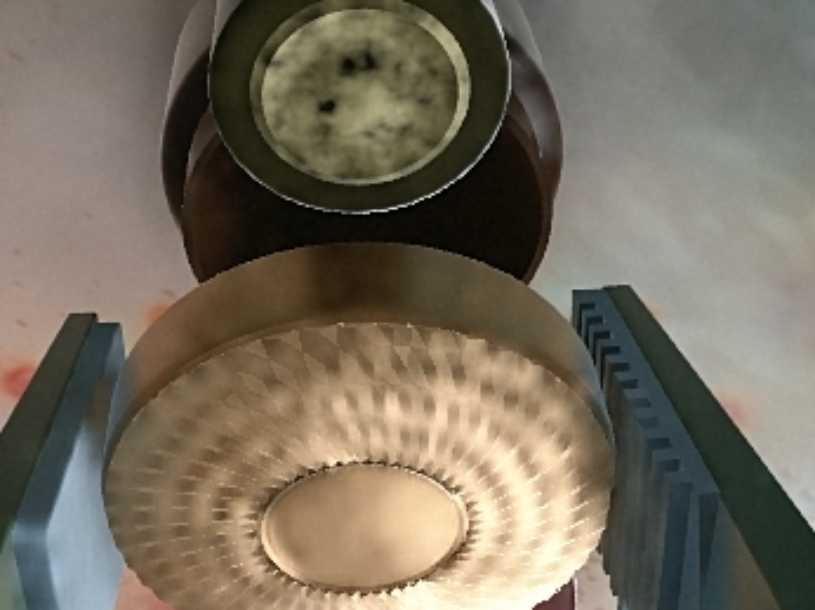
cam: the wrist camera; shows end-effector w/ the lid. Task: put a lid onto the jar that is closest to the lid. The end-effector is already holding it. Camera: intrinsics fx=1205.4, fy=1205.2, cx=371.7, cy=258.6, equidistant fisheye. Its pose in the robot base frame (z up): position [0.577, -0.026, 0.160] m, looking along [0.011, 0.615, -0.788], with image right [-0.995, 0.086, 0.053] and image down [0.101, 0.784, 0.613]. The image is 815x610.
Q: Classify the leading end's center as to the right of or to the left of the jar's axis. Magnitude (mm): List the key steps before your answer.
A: Leading end at (357, 436), jar at (368, 229)
Gap along the axis ≈ 27.5 mm
Pushed straight on, it lands at (347, 281)
Its miss has a component of 24.2 px left
Scale that way ≈ 7.91 px/mm
Offset = 24.2 / 7.91 = 3.1 mm
=> 3.1 mm left
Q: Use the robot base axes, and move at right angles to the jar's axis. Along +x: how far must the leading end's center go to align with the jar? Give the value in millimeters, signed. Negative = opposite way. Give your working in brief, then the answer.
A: Move right ≈ 3.1 mm, along [-1.00, 0.04, 0.00]
Move to the far side ≈ -8.1 mm, along [0.04, 1.00, 0.00]
x: 3.1 × -1.0 + -8.1 × 0.04 = -3.4 mm
=> -3.4
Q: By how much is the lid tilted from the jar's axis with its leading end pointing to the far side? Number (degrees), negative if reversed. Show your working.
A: Leading end at (357, 436)
10 mm back along its center line: (361, 504)
If it were straight, that would be at (361, 504)
The difference has a component of 0.0 px to the far side
At about 6.11 px/mm, that's 0.0 / 6.11 = 0.0 mm
Its rear end leans asin(0.0 / 10) = 0° that way
=> 0
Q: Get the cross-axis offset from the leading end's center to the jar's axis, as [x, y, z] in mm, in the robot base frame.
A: [-3.4, -8.0, 0.0]
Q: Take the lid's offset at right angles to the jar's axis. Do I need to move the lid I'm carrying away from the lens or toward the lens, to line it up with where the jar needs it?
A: I need to move it toward the lens.
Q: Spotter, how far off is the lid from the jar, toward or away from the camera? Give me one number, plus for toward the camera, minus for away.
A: -8.1 mm
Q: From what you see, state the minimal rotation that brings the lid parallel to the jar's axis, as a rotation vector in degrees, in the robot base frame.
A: [0, 0, 0]
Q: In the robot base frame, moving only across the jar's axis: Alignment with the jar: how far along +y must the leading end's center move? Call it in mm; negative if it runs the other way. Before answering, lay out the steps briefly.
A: Move right ≈ 3.1 mm, along [-1.00, 0.04, 0.00]
Move to the far side ≈ -8.1 mm, along [0.04, 1.00, 0.00]
y: 3.1 × 0.04 + -8.1 × 1.0 = -8.0 mm
=> -8.0
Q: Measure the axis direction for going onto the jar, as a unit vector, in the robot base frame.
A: [0.00, 0.00, -1.00]
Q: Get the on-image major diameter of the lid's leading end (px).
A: 489
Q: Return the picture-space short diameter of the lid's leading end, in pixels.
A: 342
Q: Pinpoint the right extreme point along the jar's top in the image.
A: (554, 216)
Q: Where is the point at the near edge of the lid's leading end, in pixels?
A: (340, 239)
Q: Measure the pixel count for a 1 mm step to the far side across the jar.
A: 6.5
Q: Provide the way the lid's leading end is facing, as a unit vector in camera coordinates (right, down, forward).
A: [-0.05, -0.61, 0.79]
